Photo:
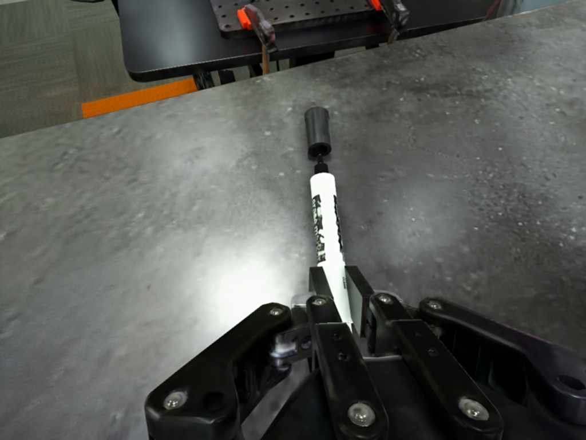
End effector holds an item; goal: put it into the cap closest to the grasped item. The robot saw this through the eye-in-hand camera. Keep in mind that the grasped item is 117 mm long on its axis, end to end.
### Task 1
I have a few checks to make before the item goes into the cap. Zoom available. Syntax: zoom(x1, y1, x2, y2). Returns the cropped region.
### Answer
zoom(280, 110, 380, 210)
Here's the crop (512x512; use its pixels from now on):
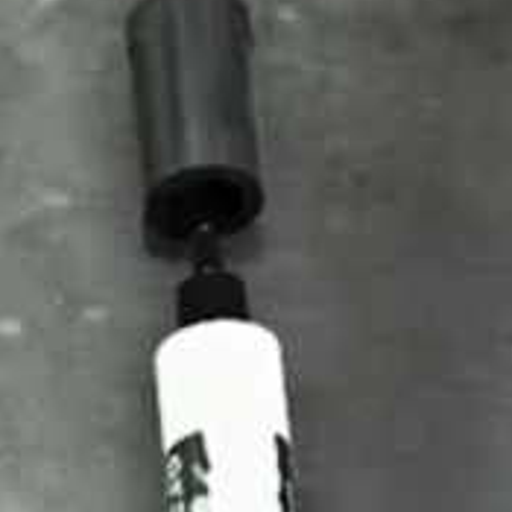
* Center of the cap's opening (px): [204, 204]
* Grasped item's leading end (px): [203, 225]
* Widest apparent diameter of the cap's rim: 79 px
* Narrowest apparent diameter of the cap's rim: 49 px
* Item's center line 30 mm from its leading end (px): [223, 416]
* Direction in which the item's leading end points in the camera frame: [-0.04, -0.90, 0.43]
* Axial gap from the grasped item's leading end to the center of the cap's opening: 2.2 mm
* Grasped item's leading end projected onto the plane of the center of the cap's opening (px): [202, 212]
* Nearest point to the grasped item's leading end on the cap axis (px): [205, 218]
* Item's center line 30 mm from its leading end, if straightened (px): [222, 417]
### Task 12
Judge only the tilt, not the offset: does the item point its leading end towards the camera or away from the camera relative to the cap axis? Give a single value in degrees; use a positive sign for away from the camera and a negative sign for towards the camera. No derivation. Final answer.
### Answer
0
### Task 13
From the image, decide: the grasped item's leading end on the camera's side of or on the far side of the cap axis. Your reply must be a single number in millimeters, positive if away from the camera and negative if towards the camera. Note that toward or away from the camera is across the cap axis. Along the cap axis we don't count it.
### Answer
1.6
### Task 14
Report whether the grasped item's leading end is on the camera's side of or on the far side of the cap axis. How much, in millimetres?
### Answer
Far side, 1.6 mm
